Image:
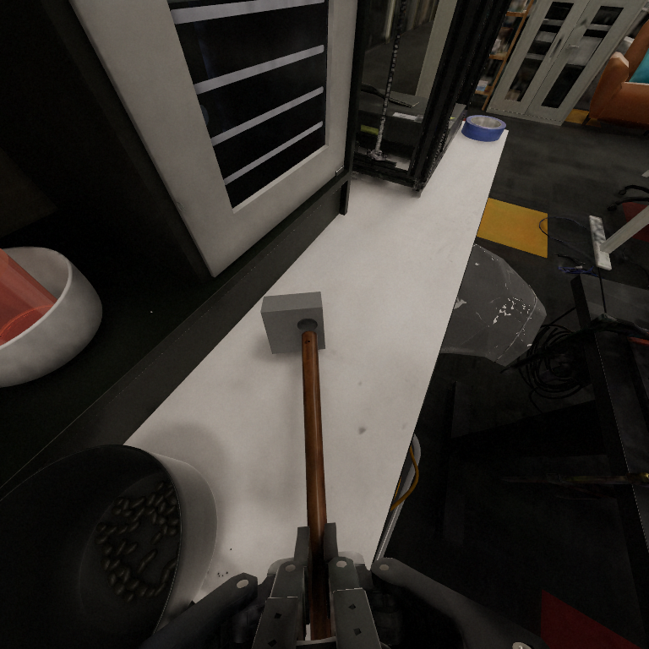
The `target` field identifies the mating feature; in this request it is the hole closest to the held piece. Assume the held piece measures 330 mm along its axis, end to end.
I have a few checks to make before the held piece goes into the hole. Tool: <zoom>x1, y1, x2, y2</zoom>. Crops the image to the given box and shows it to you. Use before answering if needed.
<zoom>260, 310, 360, 410</zoom>
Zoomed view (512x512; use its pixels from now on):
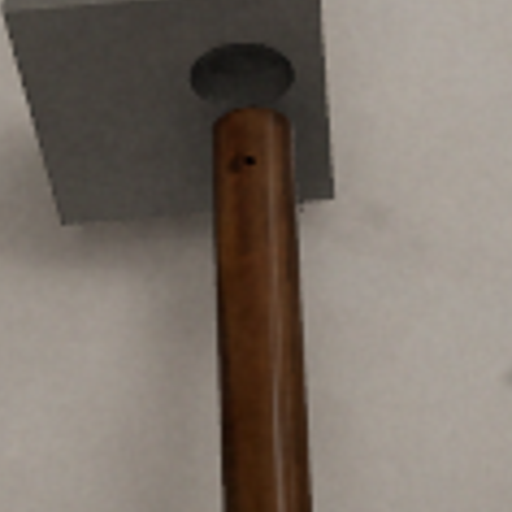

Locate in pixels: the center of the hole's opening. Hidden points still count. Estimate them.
(241, 76)

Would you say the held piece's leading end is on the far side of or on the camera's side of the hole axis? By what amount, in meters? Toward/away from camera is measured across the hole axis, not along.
0.0068 m to the far side

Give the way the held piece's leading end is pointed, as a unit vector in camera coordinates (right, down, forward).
[-0.07, -0.73, 0.68]

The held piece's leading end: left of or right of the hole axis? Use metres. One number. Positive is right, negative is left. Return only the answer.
0.0017

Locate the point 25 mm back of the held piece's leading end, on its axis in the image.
(255, 220)

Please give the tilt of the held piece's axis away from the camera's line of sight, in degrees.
49

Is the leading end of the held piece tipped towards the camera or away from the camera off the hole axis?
Towards

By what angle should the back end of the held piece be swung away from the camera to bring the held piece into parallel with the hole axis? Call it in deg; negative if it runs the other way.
-7

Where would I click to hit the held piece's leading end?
(251, 121)

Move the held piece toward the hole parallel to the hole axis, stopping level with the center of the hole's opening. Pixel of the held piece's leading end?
(250, 101)

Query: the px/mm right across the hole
4.9

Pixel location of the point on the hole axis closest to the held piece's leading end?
(242, 96)

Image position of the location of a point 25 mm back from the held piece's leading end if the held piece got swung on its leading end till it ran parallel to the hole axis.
(255, 209)

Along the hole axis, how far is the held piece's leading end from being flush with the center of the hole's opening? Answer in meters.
0.0062 m

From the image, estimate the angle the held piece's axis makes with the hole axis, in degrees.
7
